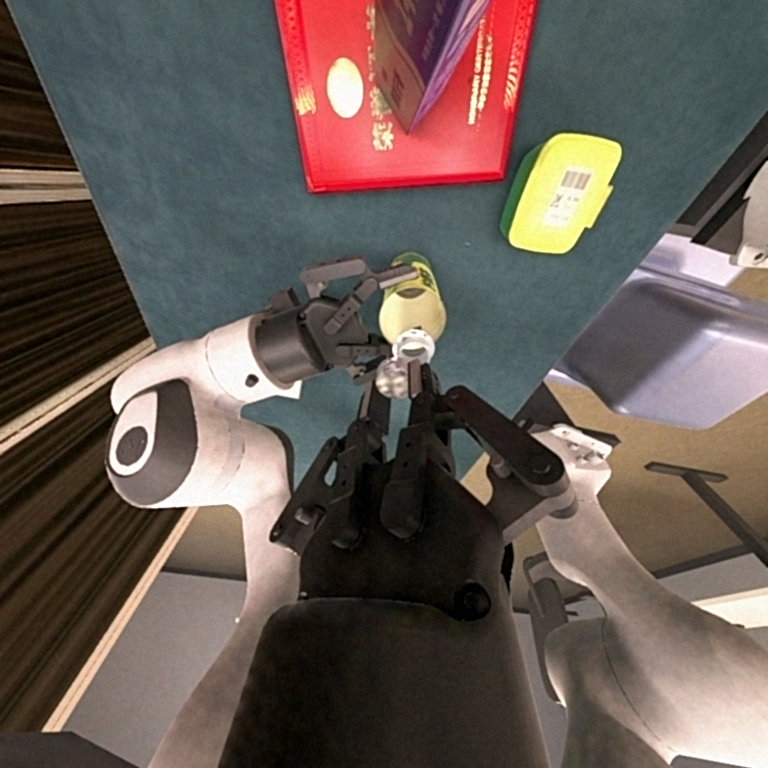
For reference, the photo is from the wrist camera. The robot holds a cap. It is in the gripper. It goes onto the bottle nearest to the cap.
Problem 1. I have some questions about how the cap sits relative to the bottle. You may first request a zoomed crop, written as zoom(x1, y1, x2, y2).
zoom(330, 320, 450, 440)
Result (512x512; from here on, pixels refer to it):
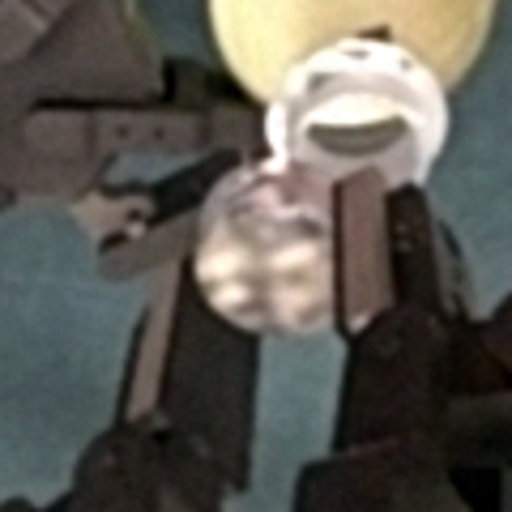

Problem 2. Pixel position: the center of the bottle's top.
[358, 158]

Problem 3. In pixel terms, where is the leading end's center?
[284, 229]

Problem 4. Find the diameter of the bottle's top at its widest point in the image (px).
144

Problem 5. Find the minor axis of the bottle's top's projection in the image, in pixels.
120

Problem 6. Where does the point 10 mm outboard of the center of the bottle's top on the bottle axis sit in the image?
[361, 191]

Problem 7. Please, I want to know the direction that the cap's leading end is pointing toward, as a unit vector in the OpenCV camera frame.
[0.09, -0.62, 0.78]

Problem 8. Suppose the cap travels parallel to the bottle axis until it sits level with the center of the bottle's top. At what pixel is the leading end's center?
[285, 181]

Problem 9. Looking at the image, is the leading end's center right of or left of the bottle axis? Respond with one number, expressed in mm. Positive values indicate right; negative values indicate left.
-12.8

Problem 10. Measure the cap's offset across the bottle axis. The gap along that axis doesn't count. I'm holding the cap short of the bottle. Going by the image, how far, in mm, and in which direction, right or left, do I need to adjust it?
12.8 mm, right

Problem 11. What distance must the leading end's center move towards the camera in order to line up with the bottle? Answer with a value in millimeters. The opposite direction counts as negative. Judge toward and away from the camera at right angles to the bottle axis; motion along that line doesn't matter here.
4.4

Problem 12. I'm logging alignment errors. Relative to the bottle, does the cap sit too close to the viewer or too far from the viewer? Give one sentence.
It sits too far from the viewer.
